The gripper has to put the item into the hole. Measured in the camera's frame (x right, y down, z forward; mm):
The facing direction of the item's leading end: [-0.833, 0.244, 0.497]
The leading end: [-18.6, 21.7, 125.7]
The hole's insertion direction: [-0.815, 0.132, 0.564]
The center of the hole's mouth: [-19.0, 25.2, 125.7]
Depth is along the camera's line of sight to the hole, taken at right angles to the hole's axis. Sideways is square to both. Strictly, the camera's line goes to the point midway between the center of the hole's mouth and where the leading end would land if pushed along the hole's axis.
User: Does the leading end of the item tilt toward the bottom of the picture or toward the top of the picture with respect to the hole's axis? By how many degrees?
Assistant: Down, 7°
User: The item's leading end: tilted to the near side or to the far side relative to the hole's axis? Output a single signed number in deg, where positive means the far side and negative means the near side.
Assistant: -3
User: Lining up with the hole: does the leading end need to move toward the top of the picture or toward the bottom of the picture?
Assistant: Down
